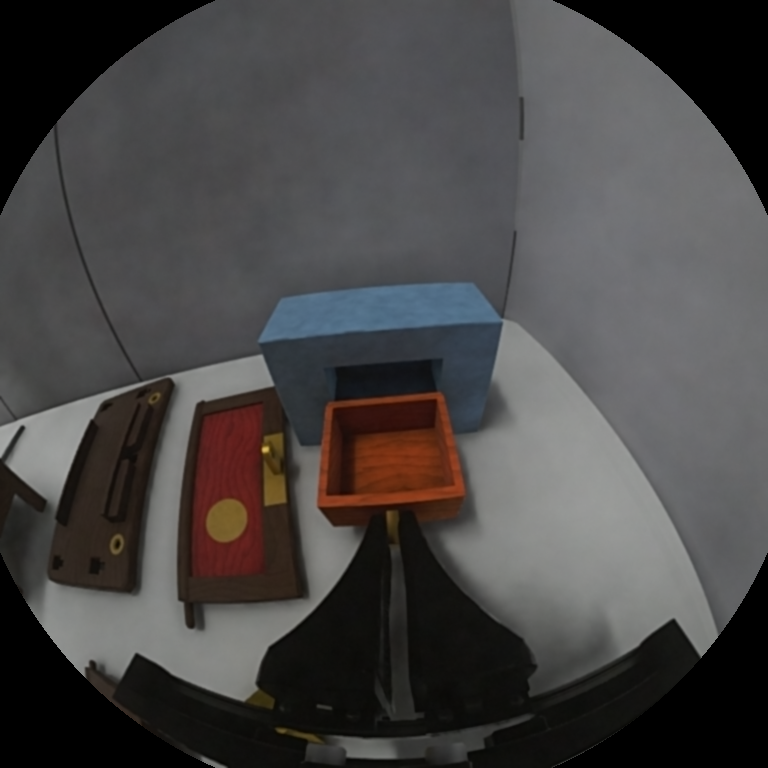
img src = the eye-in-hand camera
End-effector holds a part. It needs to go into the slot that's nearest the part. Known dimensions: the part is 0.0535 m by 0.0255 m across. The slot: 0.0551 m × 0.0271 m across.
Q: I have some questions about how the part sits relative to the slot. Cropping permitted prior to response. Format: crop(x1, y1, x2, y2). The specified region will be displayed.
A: crop(240, 300, 580, 640)
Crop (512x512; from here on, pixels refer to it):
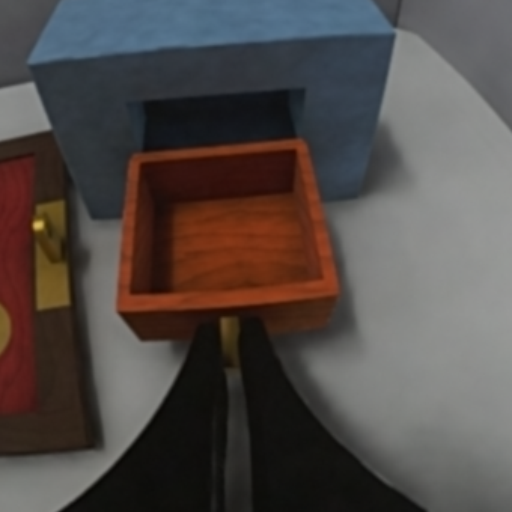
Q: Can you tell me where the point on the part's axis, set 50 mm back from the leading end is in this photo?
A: (230, 319)
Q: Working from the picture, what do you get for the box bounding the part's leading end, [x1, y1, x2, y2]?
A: [131, 137, 303, 199]
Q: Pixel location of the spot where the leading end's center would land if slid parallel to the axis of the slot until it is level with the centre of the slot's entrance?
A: (218, 151)
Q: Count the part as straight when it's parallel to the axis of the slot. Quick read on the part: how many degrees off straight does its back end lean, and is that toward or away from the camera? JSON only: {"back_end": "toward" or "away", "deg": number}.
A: {"back_end": "away", "deg": 3}
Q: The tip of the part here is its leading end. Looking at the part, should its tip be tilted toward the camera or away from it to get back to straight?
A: away
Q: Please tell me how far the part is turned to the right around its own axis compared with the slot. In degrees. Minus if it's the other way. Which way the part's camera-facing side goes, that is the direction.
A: -1
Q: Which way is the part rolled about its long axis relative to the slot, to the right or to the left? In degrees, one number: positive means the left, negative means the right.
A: 1
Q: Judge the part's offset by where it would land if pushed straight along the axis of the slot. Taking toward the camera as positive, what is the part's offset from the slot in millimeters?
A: -10.9 mm
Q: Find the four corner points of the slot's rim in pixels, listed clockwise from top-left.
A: (125, 102), (306, 87), (300, 150), (141, 163)
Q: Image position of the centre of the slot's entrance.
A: (218, 127)
